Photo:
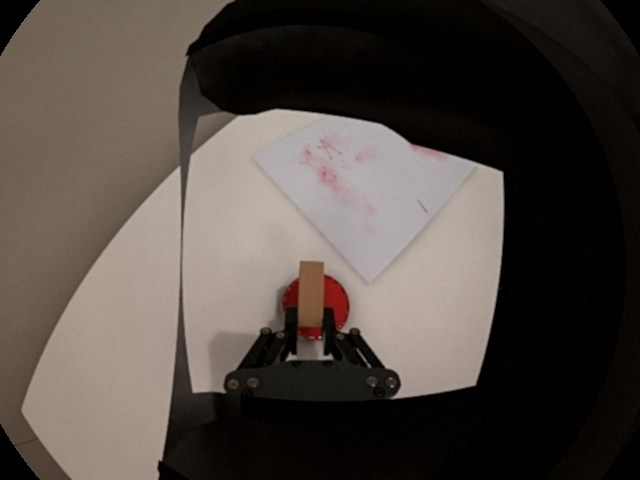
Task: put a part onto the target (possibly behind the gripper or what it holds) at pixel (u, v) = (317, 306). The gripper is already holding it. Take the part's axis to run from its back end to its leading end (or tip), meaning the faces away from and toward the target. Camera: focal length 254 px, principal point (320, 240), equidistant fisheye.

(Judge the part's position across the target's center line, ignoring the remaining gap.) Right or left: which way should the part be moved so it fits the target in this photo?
right
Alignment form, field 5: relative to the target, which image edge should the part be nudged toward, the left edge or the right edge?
Right edge
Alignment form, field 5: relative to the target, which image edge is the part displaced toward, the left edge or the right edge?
Left edge
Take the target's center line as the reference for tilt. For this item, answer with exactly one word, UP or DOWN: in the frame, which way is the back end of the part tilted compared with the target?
DOWN
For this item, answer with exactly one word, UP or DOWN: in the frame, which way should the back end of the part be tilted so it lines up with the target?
UP
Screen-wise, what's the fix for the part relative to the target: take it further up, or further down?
Take it further down on the screen.
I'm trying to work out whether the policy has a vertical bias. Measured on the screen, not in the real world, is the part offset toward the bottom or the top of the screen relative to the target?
Top
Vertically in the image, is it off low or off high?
High
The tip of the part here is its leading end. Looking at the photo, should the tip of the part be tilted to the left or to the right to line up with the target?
To the left.
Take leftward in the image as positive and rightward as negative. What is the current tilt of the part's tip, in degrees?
-5°
